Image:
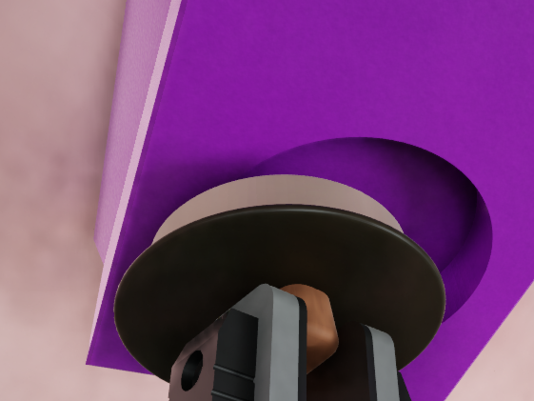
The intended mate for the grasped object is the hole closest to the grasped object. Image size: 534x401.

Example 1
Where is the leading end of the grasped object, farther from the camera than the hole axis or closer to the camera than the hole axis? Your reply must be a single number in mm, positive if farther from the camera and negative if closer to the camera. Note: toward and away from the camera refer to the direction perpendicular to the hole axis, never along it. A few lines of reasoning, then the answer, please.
Leading end at (280, 265), hole at (345, 261)
Gap along the axis ≈ 4.9 mm
Pushed straight in, it lands at (279, 248)
Its miss has a component of 20.4 px closer to the camera
Scale that way ≈ 3.63 px/mm
Offset = 20.4 / 3.63 = 5.6 mm
Final answer: -5.6
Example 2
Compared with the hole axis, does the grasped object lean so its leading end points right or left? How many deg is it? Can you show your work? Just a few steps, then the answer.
Leading end at (280, 265)
10 mm back along its center line: (282, 307)
If it were straight, that would be at (282, 302)
The difference has a component of 1.4 px left
At about 5.39 px/mm, that's 1.4 / 5.39 = 0.3 mm
Its rear end leans asin(0.3 / 10) = 2° that way, so its leading end points right
Final answer: 2° right
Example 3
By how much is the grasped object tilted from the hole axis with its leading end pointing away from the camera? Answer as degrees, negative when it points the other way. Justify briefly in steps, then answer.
If it were straight, the grasped object would be seen about 43° from end-on
It's seen about 50° from end-on
Its rear end leans 50 - 43 = 7° farther from the camera, so its leading end points closer to the camera
Final answer: -7
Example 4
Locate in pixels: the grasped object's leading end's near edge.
(264, 172)
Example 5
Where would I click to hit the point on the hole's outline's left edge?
(197, 278)
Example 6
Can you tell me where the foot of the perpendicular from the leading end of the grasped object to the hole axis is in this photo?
(348, 278)
